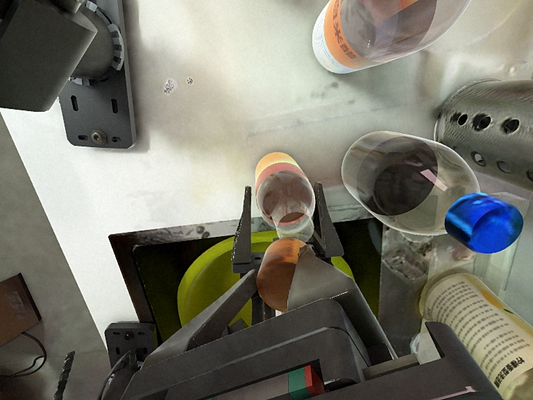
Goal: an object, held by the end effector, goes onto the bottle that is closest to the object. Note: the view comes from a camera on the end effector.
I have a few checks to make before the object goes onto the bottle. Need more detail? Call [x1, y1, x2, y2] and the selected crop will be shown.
[220, 190, 350, 320]
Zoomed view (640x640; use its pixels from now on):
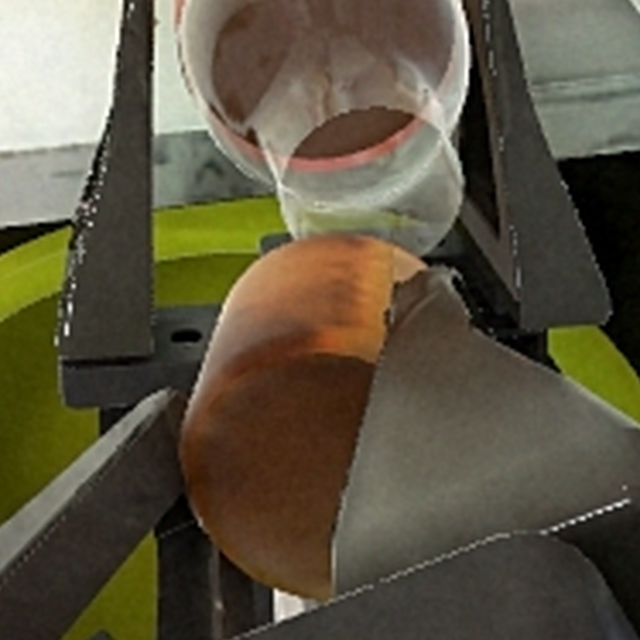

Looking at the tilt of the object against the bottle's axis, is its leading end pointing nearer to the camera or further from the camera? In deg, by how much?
Further, 10 deg

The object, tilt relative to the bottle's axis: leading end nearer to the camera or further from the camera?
Further

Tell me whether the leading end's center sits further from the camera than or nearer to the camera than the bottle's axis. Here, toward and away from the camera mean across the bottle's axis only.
Further

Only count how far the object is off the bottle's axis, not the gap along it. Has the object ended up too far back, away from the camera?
Yes

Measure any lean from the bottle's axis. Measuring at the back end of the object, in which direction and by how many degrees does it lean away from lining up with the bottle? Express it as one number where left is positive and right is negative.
+9°

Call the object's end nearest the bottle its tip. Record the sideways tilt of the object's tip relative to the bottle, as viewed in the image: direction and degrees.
Right, 9°
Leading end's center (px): (342, 353)
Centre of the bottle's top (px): (372, 192)
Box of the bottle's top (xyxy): [279, 107, 463, 273]
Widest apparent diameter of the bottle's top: 185 px
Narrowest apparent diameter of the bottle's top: 163 px
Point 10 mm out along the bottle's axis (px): (383, 226)
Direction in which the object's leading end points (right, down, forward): [0.14, -0.23, 0.96]
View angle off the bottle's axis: 28 deg
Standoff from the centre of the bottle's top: 25 mm
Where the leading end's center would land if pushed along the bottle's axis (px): (318, 253)
